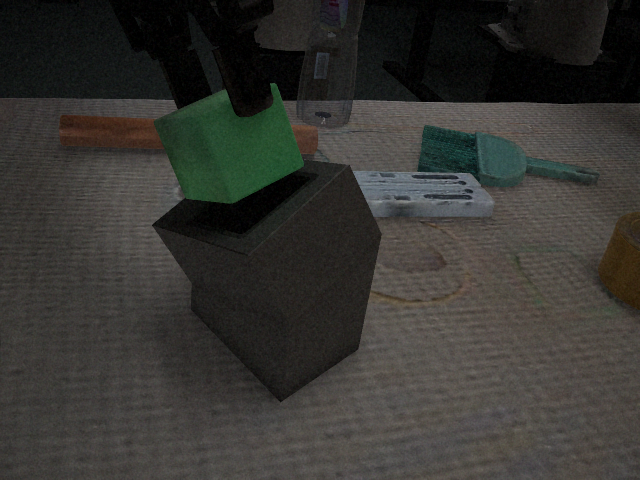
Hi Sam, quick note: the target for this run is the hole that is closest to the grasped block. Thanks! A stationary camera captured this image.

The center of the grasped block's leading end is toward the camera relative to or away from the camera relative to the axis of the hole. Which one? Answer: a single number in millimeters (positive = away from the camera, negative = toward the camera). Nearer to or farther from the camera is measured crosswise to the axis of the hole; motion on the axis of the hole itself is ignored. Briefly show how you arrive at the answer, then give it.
Leading end at (244,183), hole at (250,200)
Gap along the axis ≈ 6.9 mm
Pushed straight in, it lands at (249,192)
Its miss has a component of 6.8 px away from the camera
Scale that way ≈ 0.71 px/mm
Offset = 6.8 / 0.71 = 9.6 mm
=> +9.6
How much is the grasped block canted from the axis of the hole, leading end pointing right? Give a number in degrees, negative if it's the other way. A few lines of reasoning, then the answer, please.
Leading end at (244,183)
50 mm back along its center line: (213,101)
If it were straight, that would be at (202,109)
The difference has a component of 13.7 px right
At about 1.81 px/mm, that's 13.7 / 1.81 = 7.6 mm
Its back end leans asin(7.6 / 50) = 9° that way, so its leading end points left
=> -9
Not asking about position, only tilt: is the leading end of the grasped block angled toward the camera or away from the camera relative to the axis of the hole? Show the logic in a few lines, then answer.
If it were straight, the grasped block would be seen about 67° from end-on
It's seen about 75° from end-on
Its back end leans 75 - 67 = 8° away from the camera, so its leading end points toward the camera
=> Toward
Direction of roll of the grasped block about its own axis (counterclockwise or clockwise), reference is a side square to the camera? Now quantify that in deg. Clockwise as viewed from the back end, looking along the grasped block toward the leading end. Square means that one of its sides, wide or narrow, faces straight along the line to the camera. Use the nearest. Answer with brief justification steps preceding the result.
Across its leading end, its midline runs from (208,202) to (277,164)
Square to the camera, that would run from (201,198) to (286,167)
So it's rolled about 29° counterclockwise
=> Counterclockwise, 29°
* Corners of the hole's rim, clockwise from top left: (191,221), (254,168), (311,177), (245,236)
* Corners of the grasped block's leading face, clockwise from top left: (184,199), (252,163), (306,165), (234,206)
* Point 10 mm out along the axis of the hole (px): (242,186)
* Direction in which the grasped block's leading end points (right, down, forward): [0.30, 0.88, 0.37]
